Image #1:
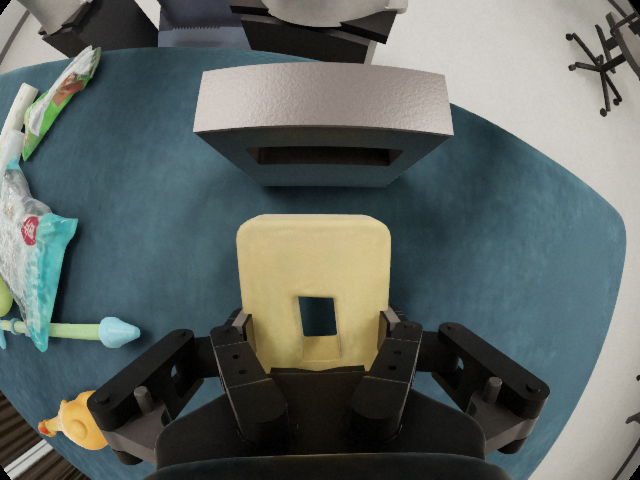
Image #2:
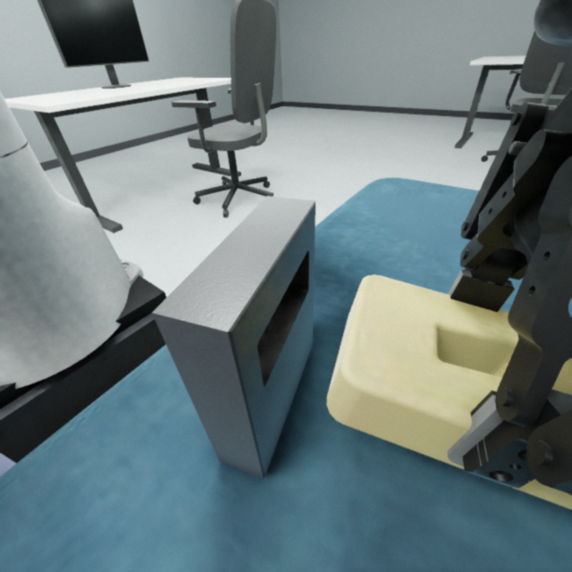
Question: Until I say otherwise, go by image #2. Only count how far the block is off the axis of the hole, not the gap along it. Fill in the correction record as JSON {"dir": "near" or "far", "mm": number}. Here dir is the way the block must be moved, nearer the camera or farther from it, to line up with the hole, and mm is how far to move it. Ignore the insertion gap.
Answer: {"dir": "far", "mm": 1}
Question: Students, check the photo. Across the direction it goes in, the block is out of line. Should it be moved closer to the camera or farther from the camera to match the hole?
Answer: Farther
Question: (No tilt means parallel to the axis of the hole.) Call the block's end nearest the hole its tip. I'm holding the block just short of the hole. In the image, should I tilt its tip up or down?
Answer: Down
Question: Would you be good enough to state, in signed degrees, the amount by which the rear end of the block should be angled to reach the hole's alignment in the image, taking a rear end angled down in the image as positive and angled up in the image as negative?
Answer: -6°
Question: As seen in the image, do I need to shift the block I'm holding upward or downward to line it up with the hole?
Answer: upward
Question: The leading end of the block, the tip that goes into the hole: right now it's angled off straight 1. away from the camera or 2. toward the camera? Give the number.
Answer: 2
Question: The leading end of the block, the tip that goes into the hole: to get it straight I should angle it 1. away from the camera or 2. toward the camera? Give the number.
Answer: 1
